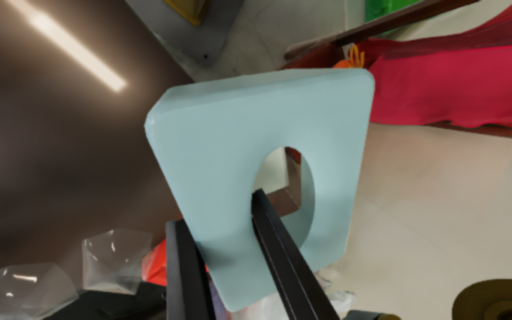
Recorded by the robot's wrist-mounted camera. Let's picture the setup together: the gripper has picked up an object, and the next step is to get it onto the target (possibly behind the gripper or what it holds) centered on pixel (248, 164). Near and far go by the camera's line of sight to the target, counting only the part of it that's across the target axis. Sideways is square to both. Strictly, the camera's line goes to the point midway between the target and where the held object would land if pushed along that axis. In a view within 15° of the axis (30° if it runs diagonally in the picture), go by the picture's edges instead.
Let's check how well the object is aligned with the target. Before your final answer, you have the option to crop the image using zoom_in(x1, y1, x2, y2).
zoom_in(120, 30, 370, 280)
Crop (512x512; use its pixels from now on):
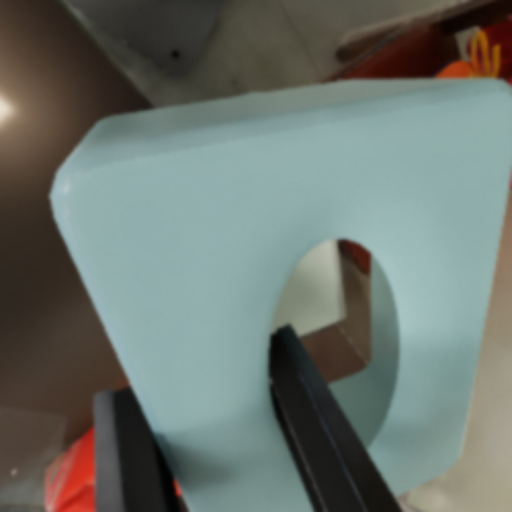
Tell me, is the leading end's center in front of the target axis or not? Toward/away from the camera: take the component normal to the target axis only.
Yes
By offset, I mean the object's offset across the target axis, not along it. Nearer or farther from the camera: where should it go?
farther
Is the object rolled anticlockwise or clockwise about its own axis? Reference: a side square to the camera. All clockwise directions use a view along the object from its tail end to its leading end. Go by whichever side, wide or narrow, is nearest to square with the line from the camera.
Clockwise
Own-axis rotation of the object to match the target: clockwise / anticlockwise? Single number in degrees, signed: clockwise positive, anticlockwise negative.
-4
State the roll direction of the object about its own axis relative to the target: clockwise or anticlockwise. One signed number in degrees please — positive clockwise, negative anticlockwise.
4
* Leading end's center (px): [271, 283]
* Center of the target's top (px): [262, 274]
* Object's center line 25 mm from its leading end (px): [291, 310]
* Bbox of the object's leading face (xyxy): [75, 75, 374, 439]
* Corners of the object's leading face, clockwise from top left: [75, 121], [373, 75], [374, 368], [195, 439]
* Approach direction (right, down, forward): [-0.34, -0.40, 0.85]
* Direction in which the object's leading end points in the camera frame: [-0.34, -0.39, 0.86]
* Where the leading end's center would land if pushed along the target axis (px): [260, 267]
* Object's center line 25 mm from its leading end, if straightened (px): [291, 310]
